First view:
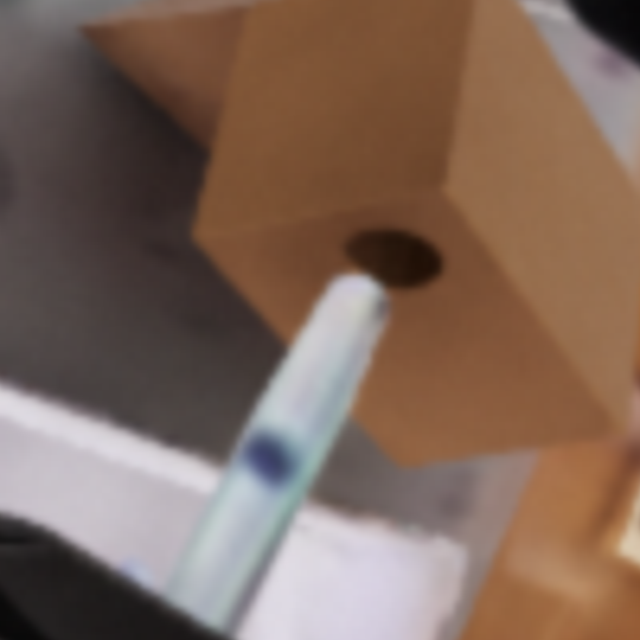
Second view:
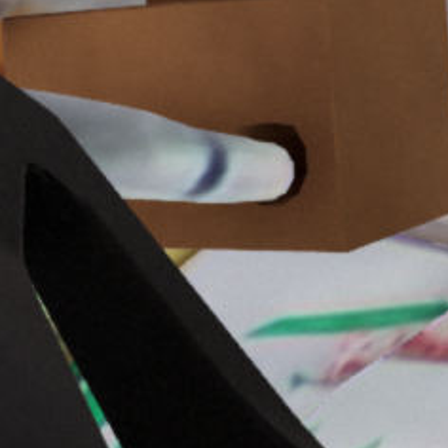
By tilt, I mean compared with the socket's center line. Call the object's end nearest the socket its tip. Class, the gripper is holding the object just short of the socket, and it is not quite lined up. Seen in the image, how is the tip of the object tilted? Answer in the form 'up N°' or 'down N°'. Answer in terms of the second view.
down 8°

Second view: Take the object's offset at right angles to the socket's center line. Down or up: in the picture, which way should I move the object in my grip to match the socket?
up

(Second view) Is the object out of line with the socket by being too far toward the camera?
Yes

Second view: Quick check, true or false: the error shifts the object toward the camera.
True

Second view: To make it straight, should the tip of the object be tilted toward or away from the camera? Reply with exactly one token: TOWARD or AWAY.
TOWARD

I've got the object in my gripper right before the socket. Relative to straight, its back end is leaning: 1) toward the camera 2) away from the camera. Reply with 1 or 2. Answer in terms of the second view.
1
